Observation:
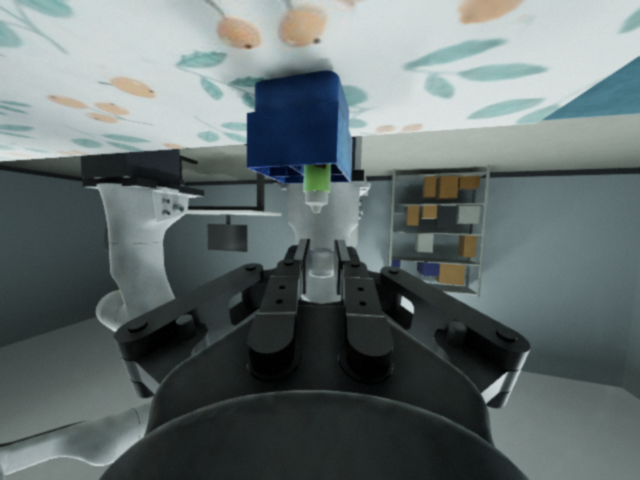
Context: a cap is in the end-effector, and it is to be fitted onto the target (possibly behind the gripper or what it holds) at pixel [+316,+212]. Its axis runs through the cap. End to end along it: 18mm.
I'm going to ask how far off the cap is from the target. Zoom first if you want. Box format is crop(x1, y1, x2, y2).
crop(270, 190, 380, 300)
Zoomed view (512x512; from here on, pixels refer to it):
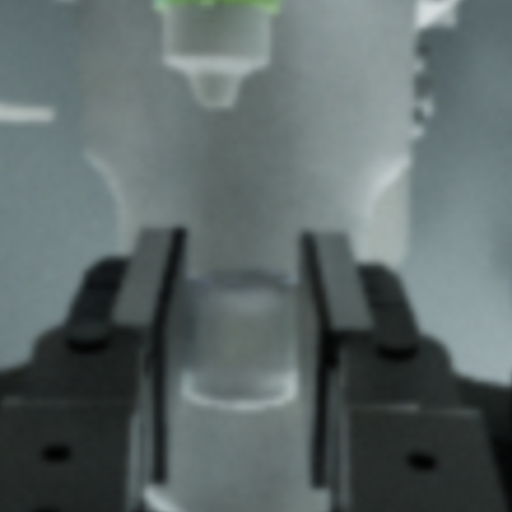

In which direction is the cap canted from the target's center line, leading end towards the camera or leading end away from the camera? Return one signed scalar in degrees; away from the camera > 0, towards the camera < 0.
-1

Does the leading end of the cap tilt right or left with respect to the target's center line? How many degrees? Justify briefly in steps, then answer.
Leading end at (241, 276)
10 mm back along its center line: (240, 340)
If it were straight, that would be at (240, 341)
The difference has a component of 0.0 px left
At about 6.49 px/mm, that's 0.0 / 6.49 = 0.0 mm
Its tail end leans asin(0.0 / 10) = 0° that way
=> 0°

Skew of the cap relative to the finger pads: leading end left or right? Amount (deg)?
0°

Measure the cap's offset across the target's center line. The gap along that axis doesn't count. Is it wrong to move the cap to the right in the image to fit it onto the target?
Yes

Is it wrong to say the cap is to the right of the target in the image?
No

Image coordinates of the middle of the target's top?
(215, 106)

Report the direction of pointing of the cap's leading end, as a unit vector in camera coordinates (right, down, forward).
[0.02, -1.00, -0.09]

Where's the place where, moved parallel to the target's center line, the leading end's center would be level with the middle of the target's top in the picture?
(245, 109)
